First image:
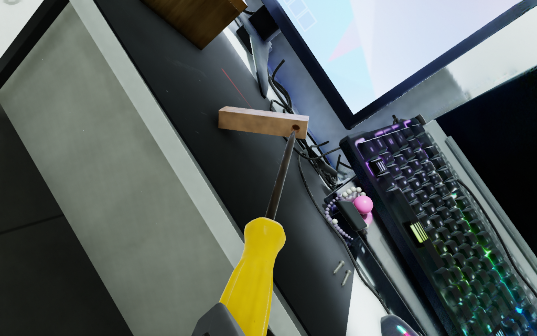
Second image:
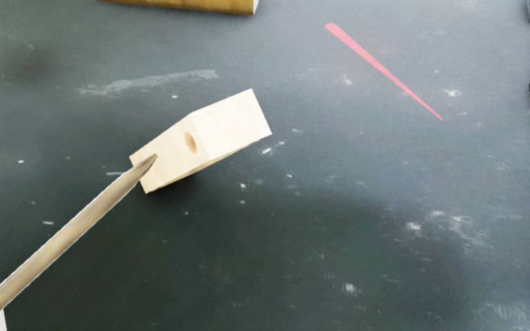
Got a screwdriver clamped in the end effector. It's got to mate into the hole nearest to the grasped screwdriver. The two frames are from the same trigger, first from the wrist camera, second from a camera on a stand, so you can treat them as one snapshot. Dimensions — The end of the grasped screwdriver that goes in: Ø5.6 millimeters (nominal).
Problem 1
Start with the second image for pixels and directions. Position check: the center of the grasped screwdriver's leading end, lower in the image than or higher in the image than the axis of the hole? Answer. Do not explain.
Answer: Higher
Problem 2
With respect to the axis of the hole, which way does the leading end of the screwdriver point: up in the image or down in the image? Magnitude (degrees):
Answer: Up, 19°
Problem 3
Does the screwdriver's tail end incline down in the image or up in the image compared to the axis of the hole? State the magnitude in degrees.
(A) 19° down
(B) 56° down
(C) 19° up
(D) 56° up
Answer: A
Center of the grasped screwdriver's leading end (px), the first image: [293, 131]
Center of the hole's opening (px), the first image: [295, 129]
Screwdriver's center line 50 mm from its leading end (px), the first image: [283, 166]
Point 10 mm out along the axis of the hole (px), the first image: [294, 131]
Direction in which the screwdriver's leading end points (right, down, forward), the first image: [0.21, -0.62, 0.76]
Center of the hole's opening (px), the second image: [190, 142]
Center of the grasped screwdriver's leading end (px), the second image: [156, 154]
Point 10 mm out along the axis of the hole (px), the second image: [164, 153]
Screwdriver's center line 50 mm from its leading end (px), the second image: [44, 257]
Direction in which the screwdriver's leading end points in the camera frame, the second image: [0.67, -0.65, 0.36]
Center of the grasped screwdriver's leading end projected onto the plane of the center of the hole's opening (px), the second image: [189, 140]
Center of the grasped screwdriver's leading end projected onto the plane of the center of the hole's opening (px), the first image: [295, 128]
